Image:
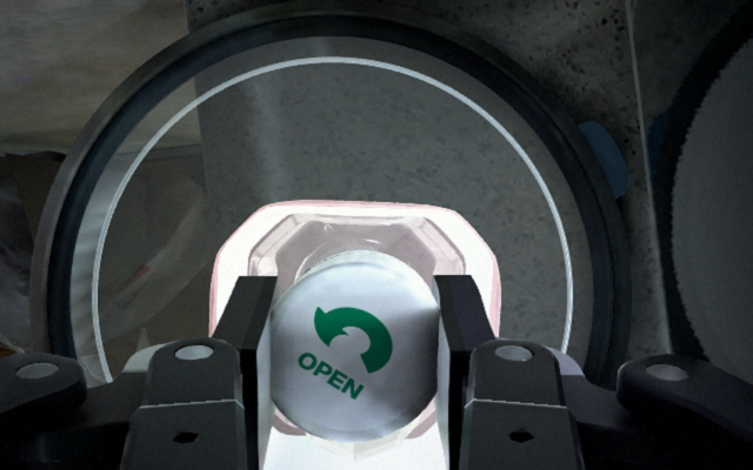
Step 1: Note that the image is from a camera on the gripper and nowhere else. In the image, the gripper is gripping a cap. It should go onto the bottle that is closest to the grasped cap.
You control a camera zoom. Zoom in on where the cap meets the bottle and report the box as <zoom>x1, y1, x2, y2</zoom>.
<zoom>190, 90, 570, 470</zoom>
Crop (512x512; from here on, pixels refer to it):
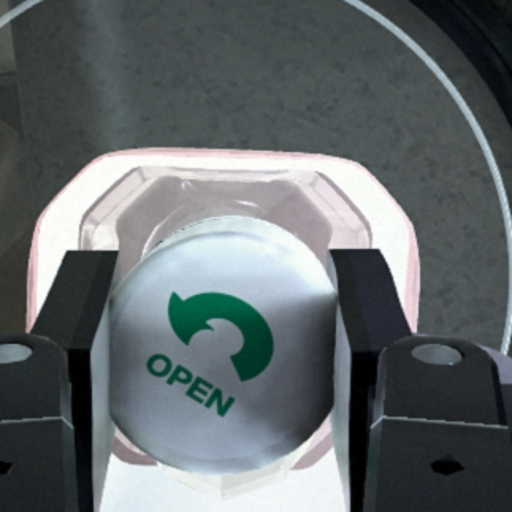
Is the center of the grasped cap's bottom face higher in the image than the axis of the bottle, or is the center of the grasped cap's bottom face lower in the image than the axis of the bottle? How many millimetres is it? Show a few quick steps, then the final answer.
Leading end at [228, 329], bottle at [226, 413]
Gap along the axis ≈ 5.9 mm
Pushed straight on, it lands at [227, 325]
Its miss has a component of 88.1 px toward the top of the picture
Scale that way ≈ 6.92 px/mm
Offset = 88.1 / 6.92 = 12.7 mm
Answer: 12.7 mm higher
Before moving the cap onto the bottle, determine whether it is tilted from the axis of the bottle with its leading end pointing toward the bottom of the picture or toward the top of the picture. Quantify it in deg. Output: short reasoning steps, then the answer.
Leading end at [228, 329]
20 mm back along its center line: [227, 352]
If it were straight, that would be at [229, 347]
The difference has a component of 5.3 px toward the bottom of the picture
At about 8.15 px/mm, that's 5.3 / 8.15 = 0.7 mm
Its rear end leans asin(0.7 / 20) = 2° that way, so its leading end points toward the top of the picture
Answer: 2° up
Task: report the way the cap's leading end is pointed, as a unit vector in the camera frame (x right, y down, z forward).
[-0.02, -0.03, 1.00]
